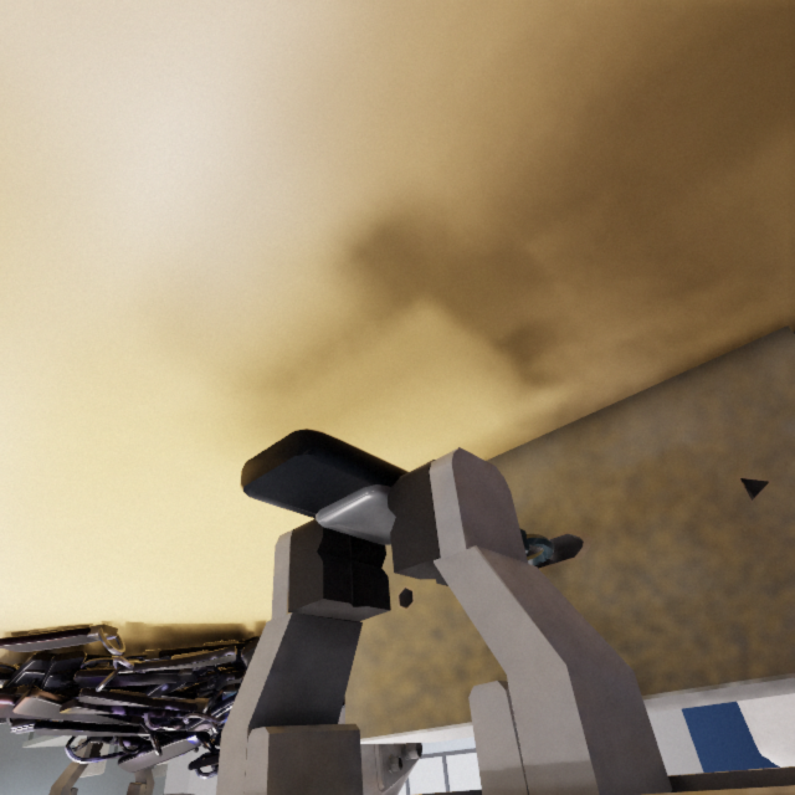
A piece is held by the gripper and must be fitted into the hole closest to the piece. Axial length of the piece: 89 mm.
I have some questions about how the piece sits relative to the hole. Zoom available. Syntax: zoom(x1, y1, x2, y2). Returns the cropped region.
zoom(480, 480, 630, 630)
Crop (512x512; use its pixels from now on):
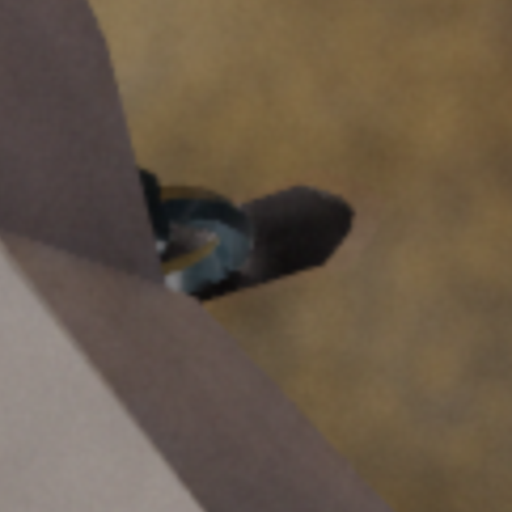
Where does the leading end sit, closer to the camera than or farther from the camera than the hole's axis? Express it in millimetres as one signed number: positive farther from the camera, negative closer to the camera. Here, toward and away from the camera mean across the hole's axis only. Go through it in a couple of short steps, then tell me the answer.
Leading end at (186, 281), hole at (235, 248)
Gap along the axis ≈ 11.5 mm
Pushed straight in, it lands at (252, 309)
Its miss has a component of 37.1 px closer to the camera
Scale that way ≈ 11.14 px/mm
Offset = 37.1 / 11.14 = 3.3 mm
Answer: -3.3
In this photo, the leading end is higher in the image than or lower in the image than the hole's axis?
Lower
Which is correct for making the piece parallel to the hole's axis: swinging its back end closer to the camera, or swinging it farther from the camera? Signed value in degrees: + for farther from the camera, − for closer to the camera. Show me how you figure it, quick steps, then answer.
Leading end at (186, 281)
10 mm back along its center line: (124, 257)
If it were straight, that would be at (123, 253)
The difference has a component of 2.3 px closer to the camera
At about 11.74 px/mm, that's 2.3 / 11.74 = 0.2 mm
Its back end leans asin(0.2 / 10) = 1° that way, so its leading end points farther from the camera
Answer: 1
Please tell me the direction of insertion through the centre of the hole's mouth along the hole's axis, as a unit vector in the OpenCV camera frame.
[0.65, 0.41, 0.64]
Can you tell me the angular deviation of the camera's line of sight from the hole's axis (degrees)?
29
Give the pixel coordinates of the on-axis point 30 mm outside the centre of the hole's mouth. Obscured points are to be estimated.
(50, 160)
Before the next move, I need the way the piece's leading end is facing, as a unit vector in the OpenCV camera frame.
[0.65, 0.39, 0.65]
